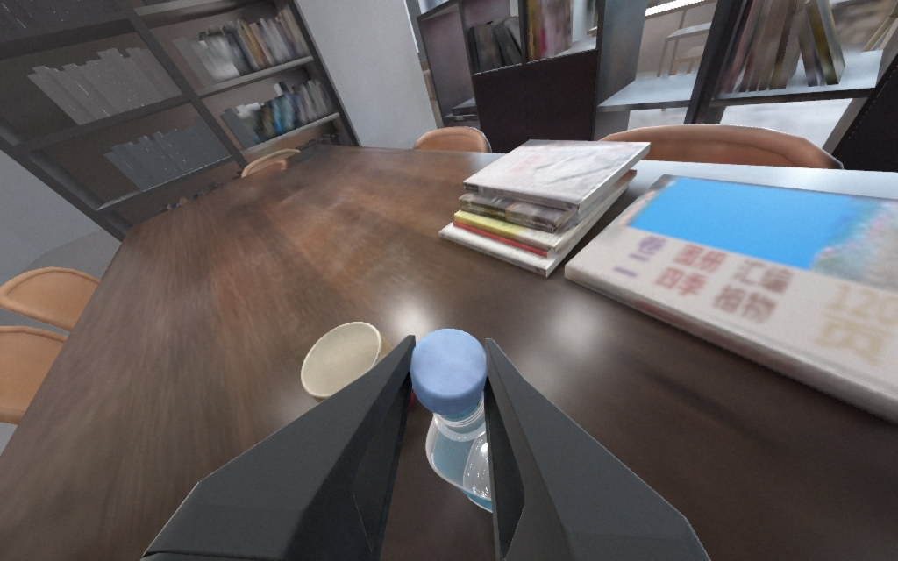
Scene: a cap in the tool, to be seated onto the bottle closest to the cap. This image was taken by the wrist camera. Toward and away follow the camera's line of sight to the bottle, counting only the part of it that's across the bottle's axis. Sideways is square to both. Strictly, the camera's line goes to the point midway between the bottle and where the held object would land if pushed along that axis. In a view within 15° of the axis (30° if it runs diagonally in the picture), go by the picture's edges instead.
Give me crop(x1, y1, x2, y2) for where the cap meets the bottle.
crop(370, 300, 510, 440)
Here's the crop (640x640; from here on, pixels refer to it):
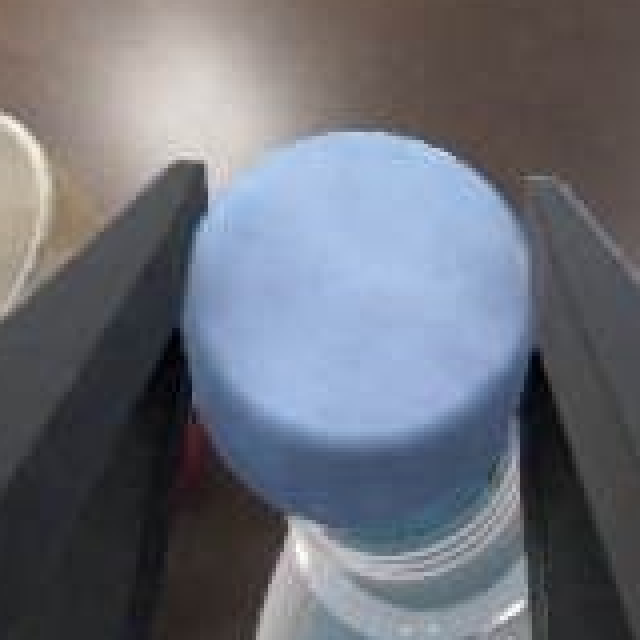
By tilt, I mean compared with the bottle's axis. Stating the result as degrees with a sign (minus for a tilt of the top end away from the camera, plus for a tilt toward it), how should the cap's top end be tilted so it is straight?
-9°
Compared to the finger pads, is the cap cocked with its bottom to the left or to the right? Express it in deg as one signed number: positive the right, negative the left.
0
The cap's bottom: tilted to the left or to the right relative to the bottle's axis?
left
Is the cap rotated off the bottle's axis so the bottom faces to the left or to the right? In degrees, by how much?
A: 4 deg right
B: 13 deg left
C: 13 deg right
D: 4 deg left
B
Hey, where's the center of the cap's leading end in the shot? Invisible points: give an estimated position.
(358, 357)
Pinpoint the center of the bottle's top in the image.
(391, 414)
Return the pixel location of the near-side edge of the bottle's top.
(455, 535)
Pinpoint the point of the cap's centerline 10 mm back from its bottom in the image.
(359, 305)
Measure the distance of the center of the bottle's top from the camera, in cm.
13.3 cm
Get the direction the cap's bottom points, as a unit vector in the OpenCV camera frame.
[-0.01, 0.71, 0.70]
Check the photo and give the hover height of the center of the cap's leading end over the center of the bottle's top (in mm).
13.2
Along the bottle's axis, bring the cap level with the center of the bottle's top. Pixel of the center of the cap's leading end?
(391, 420)
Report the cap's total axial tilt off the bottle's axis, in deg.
16
